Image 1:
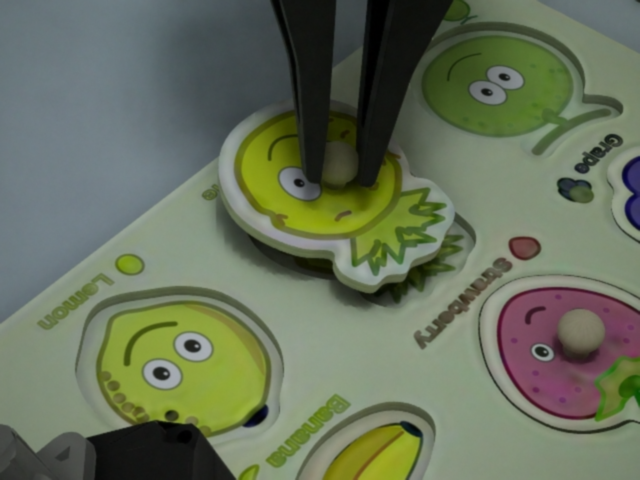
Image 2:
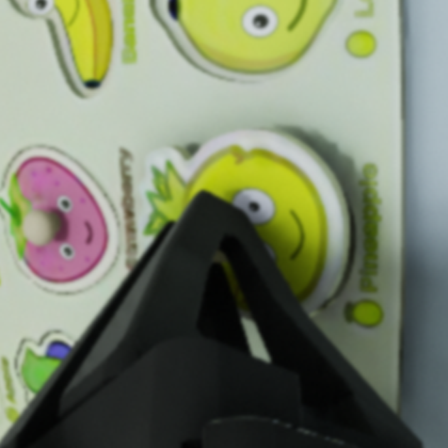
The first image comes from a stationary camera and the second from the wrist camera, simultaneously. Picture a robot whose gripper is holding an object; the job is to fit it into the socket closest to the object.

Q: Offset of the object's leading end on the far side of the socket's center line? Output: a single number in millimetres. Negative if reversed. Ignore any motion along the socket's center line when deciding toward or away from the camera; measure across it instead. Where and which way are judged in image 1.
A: -3.0

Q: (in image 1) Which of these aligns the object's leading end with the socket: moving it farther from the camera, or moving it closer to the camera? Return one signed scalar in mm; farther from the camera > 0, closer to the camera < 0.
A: 3.0

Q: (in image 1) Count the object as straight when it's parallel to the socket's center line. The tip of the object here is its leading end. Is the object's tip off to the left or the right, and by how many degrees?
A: The left, 5.5°

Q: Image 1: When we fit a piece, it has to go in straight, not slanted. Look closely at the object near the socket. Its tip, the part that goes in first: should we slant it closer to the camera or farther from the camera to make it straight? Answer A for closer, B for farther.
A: A
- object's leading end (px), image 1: [334, 194]
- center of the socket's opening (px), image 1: [357, 220]
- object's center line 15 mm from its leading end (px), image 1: [342, 159]
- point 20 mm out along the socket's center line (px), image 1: [361, 169]
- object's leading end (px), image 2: [238, 225]
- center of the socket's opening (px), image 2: [245, 234]
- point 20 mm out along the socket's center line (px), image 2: [214, 254]
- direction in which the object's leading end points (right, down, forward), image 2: [0.49, -0.10, 0.87]
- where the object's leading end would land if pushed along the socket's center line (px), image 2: [256, 213]
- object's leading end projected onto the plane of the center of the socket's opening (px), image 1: [331, 226]

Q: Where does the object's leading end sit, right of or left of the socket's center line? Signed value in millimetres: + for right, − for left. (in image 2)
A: 3.6

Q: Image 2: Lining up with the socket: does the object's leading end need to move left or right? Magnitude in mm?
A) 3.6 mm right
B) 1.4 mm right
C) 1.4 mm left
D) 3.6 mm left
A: D
